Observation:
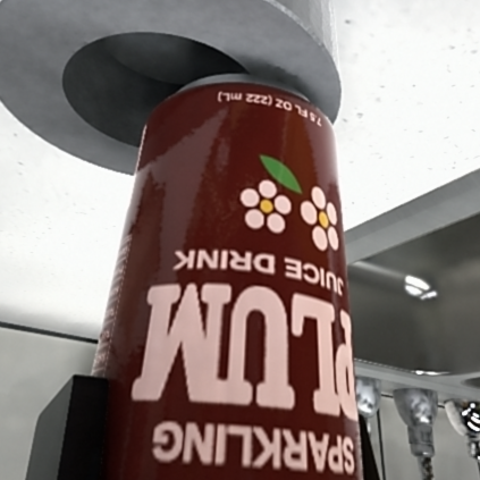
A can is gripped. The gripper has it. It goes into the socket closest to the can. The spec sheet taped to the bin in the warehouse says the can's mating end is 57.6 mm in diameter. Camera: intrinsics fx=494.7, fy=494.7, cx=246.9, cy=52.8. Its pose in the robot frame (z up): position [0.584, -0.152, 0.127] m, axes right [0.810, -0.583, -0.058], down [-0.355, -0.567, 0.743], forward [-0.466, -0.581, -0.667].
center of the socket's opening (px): (164, 101)
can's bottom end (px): (241, 117)
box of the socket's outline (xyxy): [62, 32, 263, 153]
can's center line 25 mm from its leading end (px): (236, 193)
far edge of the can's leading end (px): (232, 153)
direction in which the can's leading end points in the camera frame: [0.05, -0.76, 0.64]
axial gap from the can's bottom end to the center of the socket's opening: 0.16 cm
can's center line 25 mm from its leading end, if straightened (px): (235, 192)

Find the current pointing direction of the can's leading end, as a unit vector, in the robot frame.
[0.01, 0.03, -1.00]

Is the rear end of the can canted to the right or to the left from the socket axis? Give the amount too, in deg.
right, 1°

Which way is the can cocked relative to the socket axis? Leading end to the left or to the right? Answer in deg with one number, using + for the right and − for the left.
-1

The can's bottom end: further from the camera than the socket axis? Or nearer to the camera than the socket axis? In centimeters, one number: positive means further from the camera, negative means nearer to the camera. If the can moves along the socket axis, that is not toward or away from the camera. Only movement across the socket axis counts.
0.08

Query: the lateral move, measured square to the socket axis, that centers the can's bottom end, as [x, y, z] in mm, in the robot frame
[-17.1, 17.7, 0.0]

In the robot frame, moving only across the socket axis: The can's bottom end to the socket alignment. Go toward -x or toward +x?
-x

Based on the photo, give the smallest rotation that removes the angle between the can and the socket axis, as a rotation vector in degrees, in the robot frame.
[-2, 1, 0]

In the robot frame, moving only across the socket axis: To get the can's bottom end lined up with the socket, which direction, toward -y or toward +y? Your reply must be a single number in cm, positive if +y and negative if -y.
1.77

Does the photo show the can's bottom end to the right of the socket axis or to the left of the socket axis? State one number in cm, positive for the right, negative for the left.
2.46

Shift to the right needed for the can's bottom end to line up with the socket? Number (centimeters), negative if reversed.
-2.46

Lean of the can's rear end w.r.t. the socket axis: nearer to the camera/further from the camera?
further
